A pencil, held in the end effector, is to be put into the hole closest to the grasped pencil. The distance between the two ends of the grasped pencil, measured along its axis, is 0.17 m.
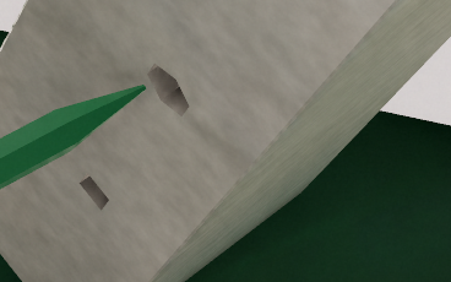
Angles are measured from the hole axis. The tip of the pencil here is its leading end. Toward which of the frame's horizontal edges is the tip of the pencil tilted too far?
Toward the bottom edge
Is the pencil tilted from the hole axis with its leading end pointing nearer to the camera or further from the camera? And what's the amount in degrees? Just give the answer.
Further, 9°
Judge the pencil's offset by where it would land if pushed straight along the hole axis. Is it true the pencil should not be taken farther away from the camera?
Yes
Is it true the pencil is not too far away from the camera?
No
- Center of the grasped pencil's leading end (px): [144, 87]
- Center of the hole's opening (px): [168, 90]
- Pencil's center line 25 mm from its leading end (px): [22, 152]
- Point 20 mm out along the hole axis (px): [72, 159]
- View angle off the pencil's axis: 57°
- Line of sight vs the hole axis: 66°
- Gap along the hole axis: 2.1 mm
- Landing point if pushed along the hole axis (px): [154, 80]
